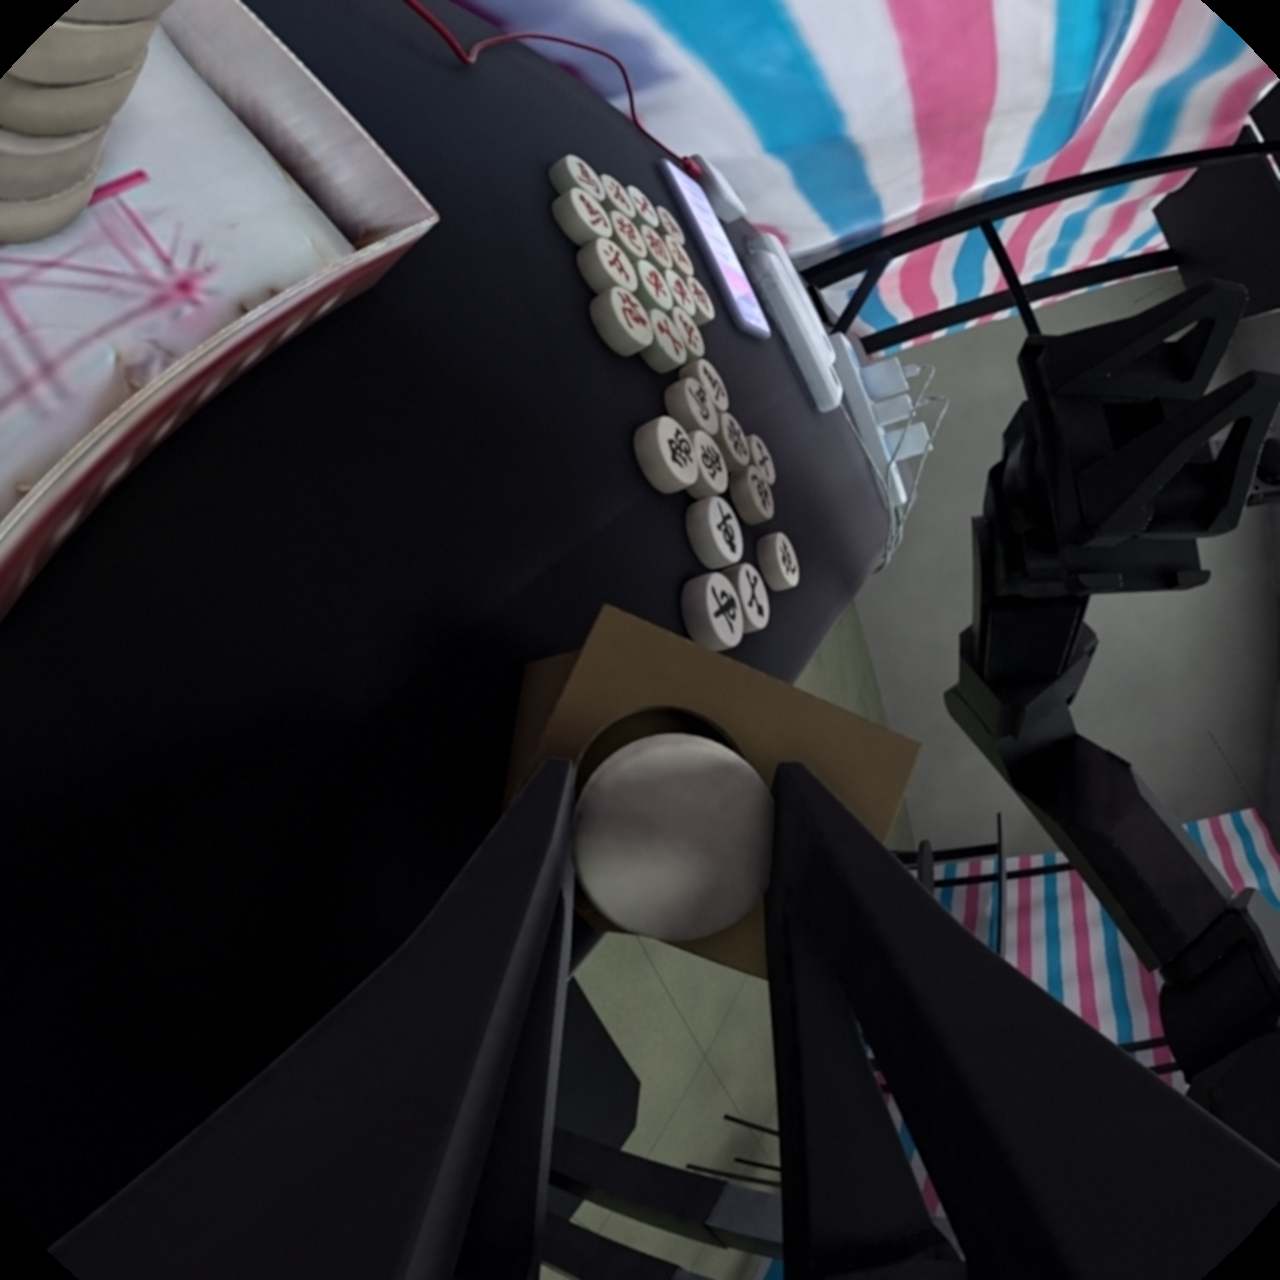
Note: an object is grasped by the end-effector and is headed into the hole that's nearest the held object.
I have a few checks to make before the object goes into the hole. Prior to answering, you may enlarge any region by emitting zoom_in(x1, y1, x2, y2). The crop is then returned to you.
zoom_in(480, 620, 870, 1010)
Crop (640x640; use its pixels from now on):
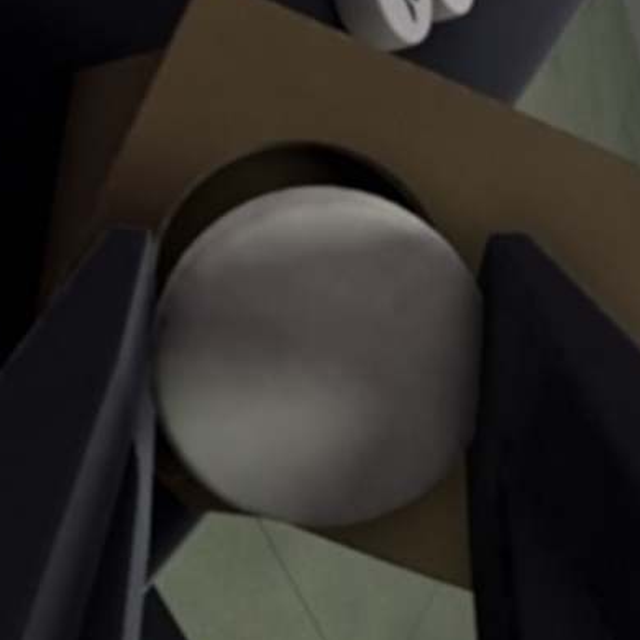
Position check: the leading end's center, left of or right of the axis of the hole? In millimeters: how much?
1.4 mm right
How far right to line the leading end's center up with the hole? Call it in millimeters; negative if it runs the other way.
-1.4
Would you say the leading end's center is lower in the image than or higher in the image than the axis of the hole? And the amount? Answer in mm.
3.8 mm lower
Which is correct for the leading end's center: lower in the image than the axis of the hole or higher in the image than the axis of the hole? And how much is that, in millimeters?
3.8 mm lower
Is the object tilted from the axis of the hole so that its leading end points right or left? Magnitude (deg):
1° left
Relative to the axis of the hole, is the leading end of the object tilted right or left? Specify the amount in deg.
1° left
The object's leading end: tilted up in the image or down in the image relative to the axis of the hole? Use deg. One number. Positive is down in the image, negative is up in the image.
-8
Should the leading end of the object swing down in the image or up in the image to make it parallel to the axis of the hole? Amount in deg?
8° down
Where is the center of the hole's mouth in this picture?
[297, 291]
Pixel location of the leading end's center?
[315, 338]
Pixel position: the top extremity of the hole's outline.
[296, 139]
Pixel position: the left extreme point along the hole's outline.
[144, 289]
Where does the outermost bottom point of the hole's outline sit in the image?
[297, 439]
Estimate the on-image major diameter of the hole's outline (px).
304
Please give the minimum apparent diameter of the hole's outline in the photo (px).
297
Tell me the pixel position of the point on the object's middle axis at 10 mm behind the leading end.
[323, 371]
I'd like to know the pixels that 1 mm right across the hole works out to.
11.2
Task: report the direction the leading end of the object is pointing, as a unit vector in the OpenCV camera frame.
[-0.01, 0.07, 1.00]
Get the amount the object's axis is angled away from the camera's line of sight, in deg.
15
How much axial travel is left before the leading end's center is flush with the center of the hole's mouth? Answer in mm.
Unclear from nearly end-on: probably 2 to 13 mm. A look from the side would help.
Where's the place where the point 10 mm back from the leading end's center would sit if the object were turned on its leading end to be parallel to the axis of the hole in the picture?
[321, 353]
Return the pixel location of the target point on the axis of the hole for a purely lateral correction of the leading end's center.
[298, 294]
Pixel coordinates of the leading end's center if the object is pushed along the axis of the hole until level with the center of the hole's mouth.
[312, 332]
